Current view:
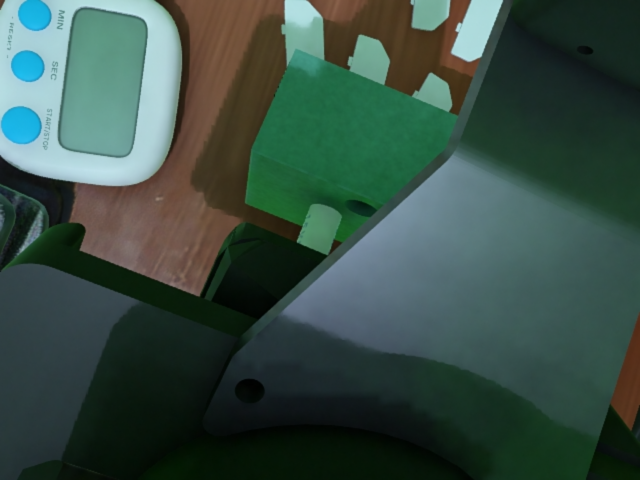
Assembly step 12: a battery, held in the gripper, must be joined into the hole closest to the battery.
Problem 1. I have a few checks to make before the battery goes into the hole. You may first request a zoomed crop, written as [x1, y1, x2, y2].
[260, 140, 410, 290]
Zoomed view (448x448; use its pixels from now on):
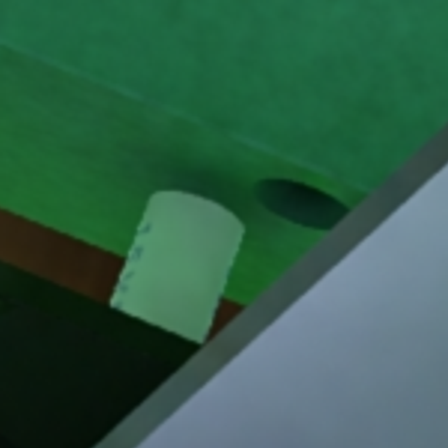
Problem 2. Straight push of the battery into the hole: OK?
Not yet. Shift the battery 0.010 m right and 0.005 m towards the camera. Then slide it straight in.
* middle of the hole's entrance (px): [302, 205]
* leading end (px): [198, 210]
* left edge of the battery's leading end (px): [151, 194]
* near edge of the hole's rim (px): [311, 186]
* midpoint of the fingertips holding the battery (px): [131, 394]
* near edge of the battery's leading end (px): [203, 193]
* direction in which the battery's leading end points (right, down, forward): [0.33, -0.89, 0.31]
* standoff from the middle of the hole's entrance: 0.003 m
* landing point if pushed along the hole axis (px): [207, 188]
